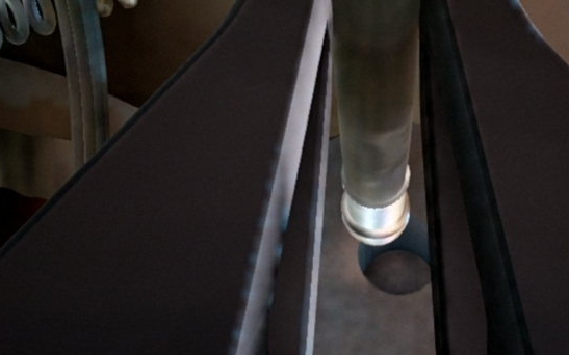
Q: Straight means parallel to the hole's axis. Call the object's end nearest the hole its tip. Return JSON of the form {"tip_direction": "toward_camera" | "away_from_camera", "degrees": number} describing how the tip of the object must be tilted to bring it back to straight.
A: {"tip_direction": "toward_camera", "degrees": 6}
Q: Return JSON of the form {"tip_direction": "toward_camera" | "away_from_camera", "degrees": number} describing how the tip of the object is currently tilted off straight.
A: {"tip_direction": "away_from_camera", "degrees": 6}
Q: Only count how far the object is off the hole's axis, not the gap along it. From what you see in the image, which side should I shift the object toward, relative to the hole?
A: The right
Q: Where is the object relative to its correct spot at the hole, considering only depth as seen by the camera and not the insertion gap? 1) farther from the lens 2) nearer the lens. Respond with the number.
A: 1
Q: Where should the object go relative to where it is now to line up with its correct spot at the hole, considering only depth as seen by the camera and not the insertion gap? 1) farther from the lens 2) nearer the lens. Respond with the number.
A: 2
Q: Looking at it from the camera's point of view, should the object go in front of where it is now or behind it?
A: front
